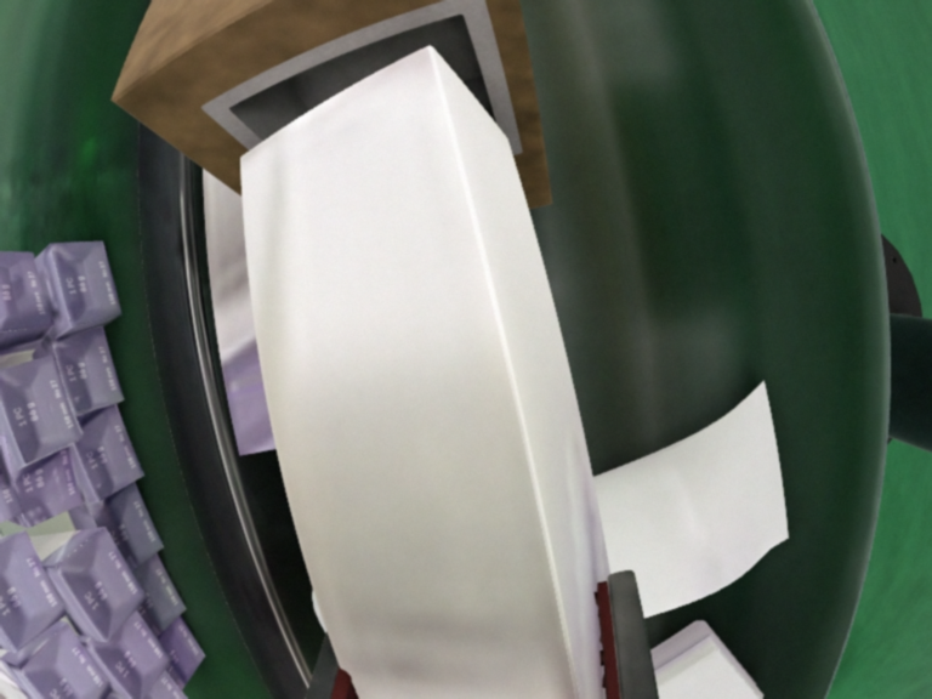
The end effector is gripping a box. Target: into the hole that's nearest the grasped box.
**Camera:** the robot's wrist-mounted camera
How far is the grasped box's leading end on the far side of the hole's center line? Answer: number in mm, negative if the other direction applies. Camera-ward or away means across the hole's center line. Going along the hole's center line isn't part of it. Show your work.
Leading end at [381, 142], hole at [379, 124]
Gap along the axis ≈ 6.3 mm
Pushed straight in, it lands at [379, 123]
Its miss has a component of 0.5 px toward the camera
Scale that way ≈ 2.69 px/mm
Offset = 0.5 / 2.69 = 0.2 mm
Answer: -0.2

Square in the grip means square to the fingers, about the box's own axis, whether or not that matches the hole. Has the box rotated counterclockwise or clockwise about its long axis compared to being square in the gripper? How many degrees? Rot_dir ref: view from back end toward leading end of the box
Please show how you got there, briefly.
Across its leading end, its midline runs from [303, 184] to [476, 99]
Square in the fingers, that would run from [294, 179] to [481, 107]
So it's rolled about 9° counterclockwise
Answer: Counterclockwise, 9°

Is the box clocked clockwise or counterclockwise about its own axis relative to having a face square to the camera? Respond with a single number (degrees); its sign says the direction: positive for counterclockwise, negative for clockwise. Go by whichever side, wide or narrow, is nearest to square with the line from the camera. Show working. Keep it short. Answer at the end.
Across its leading end, its midline runs from [303, 184] to [476, 99]
Square to the camera, that would run from [280, 166] to [483, 125]
So it's rolled about 28° counterclockwise
Answer: 28

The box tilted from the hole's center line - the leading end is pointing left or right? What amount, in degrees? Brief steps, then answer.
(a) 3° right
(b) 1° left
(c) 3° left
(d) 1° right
Leading end at [381, 142]
50 mm back along its center line: [422, 351]
If it were straight, that would be at [408, 348]
The difference has a component of 14.3 px right
At about 5.04 px/mm, that's 14.3 / 5.04 = 2.8 mm
Its back end leans asin(2.8 / 50) = 3° that way, so its leading end points left
Answer: c

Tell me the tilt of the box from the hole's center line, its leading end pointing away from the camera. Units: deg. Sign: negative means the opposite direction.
-7

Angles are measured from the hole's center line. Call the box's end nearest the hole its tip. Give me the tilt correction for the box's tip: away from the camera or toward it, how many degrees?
Away from the camera, 7°

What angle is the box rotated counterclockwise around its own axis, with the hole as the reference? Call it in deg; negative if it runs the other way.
12

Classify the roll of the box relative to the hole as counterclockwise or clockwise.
Counterclockwise
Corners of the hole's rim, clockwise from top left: [227, 108], [462, 13], [504, 148], [328, 202]
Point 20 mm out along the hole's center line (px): [386, 190]
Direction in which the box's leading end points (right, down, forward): [-0.22, -0.97, 0.10]
